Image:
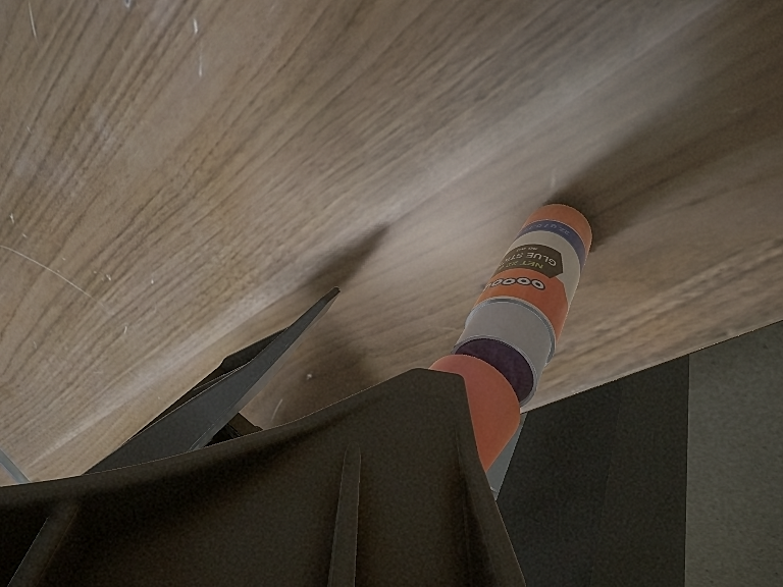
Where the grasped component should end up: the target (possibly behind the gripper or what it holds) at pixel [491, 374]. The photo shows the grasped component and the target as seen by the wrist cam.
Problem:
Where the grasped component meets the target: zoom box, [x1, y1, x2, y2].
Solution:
[380, 300, 590, 510]
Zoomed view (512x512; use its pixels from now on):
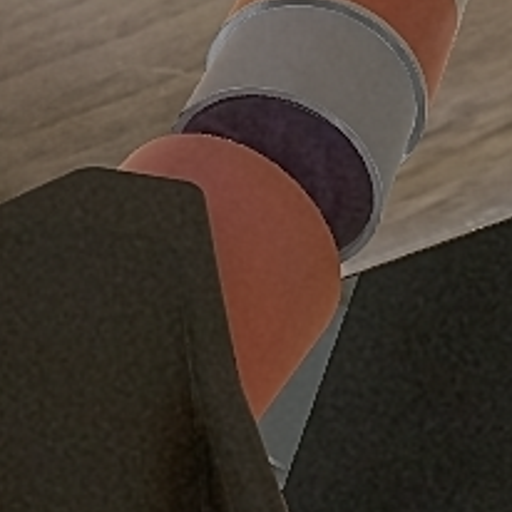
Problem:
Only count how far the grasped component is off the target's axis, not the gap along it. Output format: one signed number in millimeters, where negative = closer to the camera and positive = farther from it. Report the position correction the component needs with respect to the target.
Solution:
-3.1
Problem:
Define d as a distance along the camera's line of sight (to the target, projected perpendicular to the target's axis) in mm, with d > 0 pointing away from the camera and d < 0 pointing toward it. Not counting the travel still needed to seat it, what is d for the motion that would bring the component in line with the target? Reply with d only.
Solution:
-3.1
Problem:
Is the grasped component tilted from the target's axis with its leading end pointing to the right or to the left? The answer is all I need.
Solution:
Right
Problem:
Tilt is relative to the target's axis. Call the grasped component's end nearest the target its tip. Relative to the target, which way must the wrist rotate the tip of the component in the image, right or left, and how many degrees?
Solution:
Left, 9.5 degrees
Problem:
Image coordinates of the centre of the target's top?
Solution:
[270, 183]
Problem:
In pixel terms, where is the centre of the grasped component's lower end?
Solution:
[221, 245]
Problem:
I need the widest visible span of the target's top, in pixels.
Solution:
228
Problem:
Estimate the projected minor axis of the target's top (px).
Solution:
174
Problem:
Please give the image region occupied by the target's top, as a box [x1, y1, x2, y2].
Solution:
[163, 87, 382, 275]
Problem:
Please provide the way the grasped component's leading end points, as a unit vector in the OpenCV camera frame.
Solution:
[0.54, -0.39, 0.74]
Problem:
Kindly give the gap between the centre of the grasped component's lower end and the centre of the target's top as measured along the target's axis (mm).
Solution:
9.2
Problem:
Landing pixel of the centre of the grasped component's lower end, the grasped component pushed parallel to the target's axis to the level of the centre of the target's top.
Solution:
[245, 196]
